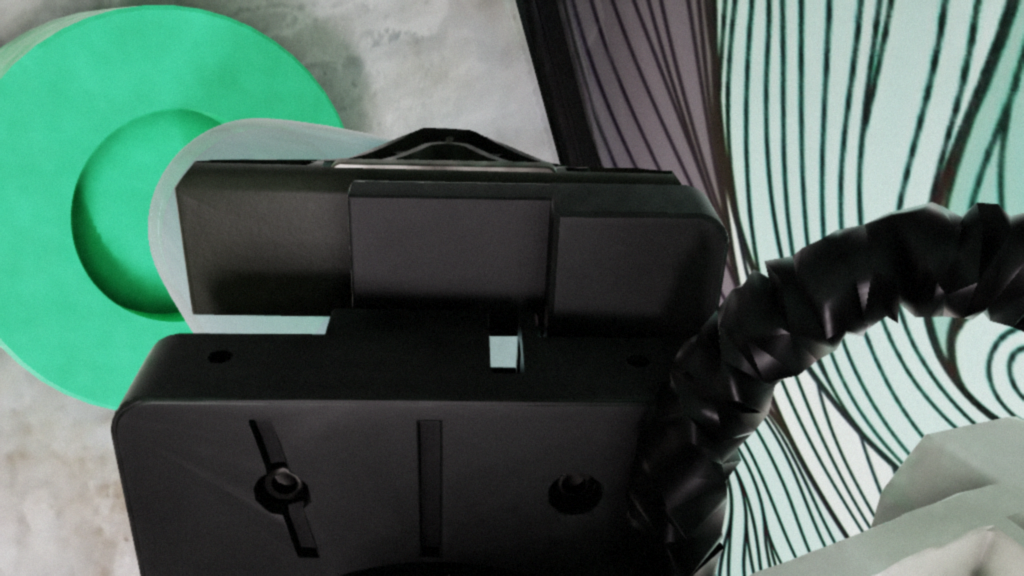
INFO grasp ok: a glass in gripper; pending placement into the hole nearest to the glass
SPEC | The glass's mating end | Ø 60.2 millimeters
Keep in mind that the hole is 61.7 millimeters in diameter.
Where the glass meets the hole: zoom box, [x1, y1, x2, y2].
[0, 0, 420, 420]
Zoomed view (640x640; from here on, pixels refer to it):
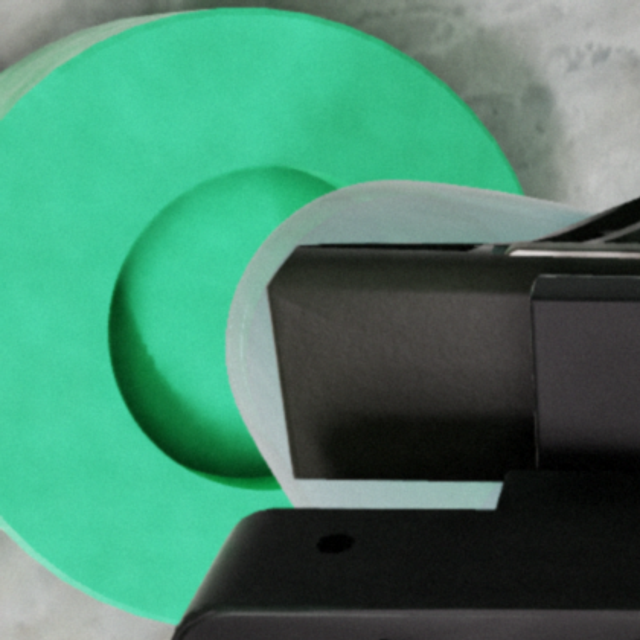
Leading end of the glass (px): x=376, y=330
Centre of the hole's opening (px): x=281, y=331
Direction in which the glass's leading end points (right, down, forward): [-0.65, -0.35, 0.67]
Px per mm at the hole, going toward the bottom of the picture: 5.3
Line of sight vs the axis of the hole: 23°
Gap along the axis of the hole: 20.4 mm
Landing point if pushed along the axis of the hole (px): x=329, y=316
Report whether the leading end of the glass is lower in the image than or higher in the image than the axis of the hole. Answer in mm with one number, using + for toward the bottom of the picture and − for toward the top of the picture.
-5.4
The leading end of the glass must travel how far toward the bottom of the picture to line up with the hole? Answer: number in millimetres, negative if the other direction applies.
5.4
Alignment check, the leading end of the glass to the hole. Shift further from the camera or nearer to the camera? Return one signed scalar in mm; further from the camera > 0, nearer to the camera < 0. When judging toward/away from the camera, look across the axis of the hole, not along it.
-8.2
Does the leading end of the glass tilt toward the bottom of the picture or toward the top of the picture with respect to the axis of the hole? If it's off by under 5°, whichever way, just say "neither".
Up
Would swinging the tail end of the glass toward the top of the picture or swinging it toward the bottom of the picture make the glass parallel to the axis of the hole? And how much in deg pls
9° up
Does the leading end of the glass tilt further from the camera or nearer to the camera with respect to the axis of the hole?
Nearer
